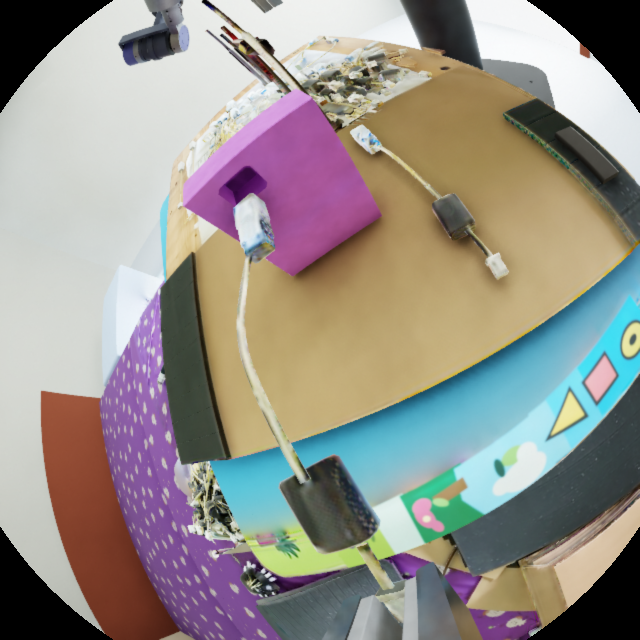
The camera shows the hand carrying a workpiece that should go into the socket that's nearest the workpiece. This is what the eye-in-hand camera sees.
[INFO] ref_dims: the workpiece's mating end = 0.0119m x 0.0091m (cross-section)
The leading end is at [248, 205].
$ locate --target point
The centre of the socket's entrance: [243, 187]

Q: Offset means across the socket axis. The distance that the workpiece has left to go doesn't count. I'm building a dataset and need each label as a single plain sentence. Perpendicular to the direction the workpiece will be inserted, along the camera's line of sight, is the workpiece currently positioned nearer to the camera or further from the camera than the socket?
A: It is positioned further from the camera.
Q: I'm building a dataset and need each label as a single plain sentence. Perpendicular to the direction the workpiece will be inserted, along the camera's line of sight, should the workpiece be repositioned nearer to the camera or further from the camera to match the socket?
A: It should be repositioned nearer to the camera.
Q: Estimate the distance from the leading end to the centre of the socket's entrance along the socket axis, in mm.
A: 6 mm
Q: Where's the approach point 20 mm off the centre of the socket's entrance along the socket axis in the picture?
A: [251, 214]
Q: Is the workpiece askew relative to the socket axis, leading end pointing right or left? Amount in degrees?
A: Right, 1°
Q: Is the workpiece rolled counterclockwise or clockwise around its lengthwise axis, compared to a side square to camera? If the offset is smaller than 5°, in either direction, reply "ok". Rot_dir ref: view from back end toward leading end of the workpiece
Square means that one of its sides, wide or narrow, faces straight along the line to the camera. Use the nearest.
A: Counterclockwise
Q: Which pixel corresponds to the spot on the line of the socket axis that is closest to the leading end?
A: [245, 194]
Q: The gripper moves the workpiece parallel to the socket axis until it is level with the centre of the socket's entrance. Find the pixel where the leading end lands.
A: [246, 198]
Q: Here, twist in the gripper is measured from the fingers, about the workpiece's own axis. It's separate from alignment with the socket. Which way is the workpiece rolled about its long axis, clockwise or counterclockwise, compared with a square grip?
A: Counterclockwise
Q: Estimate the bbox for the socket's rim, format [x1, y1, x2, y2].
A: [215, 163, 269, 210]
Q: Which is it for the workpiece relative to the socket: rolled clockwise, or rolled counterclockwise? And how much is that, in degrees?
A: Counterclockwise, 1°
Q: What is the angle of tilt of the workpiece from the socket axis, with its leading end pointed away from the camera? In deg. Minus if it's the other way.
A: 1
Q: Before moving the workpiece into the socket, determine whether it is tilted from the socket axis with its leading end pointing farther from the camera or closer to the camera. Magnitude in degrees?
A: Farther, 1°
